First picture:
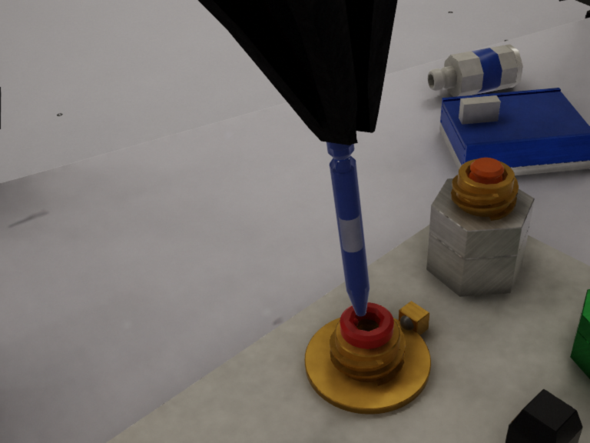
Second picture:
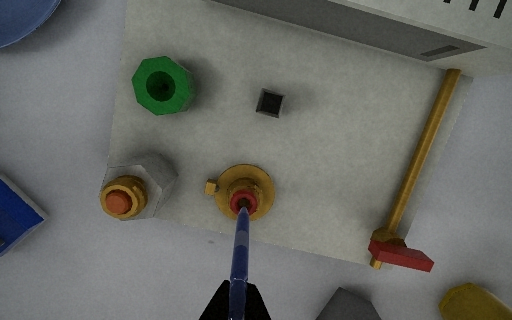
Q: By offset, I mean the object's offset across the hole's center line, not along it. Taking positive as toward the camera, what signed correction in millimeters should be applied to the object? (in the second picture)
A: +2 mm
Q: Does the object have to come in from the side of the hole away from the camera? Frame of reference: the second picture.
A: Yes
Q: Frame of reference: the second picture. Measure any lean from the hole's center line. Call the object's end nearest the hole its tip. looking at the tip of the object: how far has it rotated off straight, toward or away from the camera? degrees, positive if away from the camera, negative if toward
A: -6°
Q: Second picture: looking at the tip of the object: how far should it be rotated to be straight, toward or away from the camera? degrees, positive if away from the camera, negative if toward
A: +6°
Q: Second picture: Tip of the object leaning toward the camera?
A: Yes
